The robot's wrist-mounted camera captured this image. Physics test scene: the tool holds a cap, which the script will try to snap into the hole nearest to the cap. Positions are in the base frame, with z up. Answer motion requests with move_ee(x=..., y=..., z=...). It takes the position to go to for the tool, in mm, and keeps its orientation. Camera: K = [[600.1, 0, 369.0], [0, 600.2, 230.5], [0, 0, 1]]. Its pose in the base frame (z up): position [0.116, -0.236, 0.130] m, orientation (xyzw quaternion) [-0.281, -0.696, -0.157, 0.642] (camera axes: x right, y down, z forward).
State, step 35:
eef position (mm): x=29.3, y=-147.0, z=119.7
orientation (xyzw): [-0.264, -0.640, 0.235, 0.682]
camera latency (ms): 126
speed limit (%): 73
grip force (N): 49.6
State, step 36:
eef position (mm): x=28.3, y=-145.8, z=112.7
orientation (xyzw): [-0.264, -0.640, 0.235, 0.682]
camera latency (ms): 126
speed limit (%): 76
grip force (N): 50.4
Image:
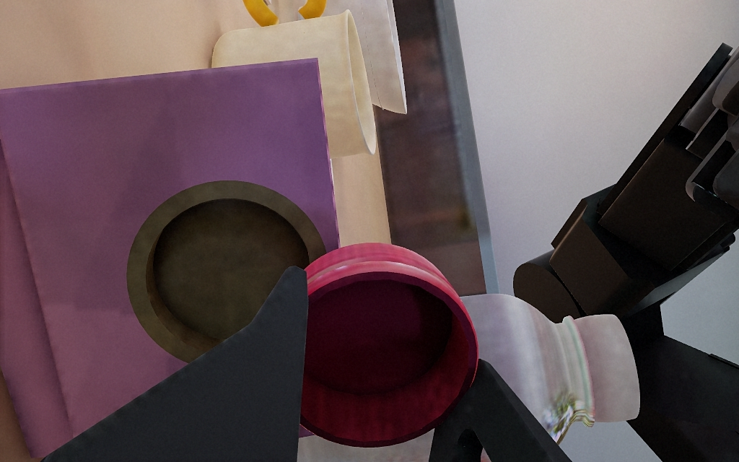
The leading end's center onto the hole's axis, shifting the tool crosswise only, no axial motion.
move_ee(x=32.4, y=-156.8, z=83.1)
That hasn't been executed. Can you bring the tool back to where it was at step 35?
move_ee(x=29.3, y=-147.0, z=119.7)
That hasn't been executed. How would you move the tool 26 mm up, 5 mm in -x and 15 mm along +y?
move_ee(x=23.3, y=-130.8, z=138.7)
